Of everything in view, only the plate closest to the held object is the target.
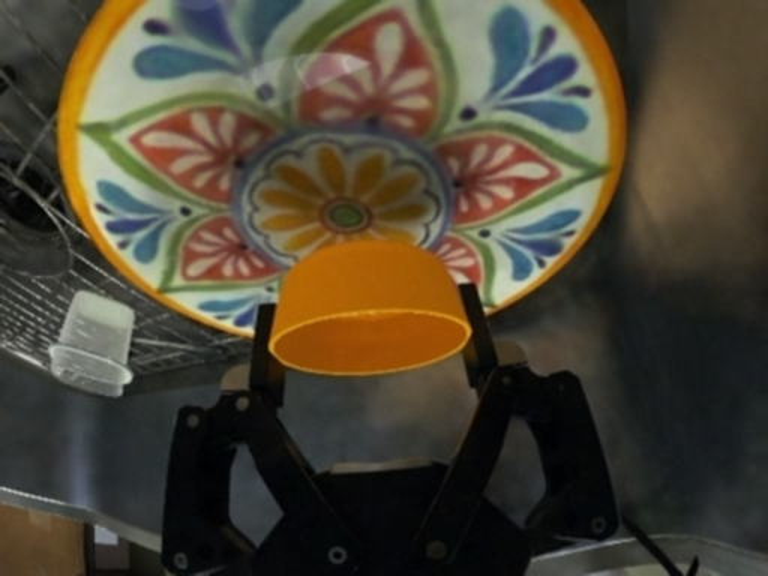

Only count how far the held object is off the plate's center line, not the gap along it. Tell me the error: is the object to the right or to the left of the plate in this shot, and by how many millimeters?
To the right, 12.7 millimeters

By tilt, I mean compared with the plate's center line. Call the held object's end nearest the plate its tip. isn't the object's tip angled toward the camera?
yes

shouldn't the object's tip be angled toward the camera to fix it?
no

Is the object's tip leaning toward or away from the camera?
It's leaning toward the camera.

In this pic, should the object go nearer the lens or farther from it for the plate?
Farther
